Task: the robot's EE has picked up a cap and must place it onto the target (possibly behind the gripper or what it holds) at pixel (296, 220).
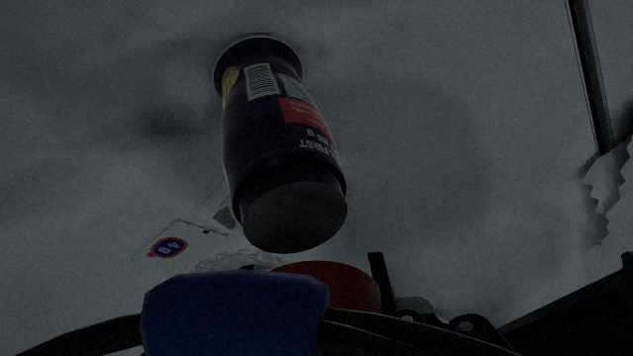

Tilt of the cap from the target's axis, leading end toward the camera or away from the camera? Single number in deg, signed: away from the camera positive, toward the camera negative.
2

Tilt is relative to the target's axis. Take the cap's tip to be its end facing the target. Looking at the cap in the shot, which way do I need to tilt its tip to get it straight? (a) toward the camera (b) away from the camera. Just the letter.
a
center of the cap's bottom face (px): (312, 301)
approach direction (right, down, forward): [-0.22, -0.68, 0.70]

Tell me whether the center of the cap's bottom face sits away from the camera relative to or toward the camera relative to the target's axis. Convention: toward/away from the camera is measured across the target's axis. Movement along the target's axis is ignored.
away

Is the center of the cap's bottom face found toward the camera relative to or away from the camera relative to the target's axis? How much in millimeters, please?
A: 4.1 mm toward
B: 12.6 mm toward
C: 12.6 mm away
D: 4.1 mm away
C
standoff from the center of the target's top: 29.2 mm
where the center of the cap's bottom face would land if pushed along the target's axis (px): (296, 240)
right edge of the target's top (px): (347, 206)

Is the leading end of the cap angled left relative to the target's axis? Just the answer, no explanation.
no
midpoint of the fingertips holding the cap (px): (313, 272)
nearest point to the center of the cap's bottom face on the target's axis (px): (312, 281)
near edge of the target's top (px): (286, 183)
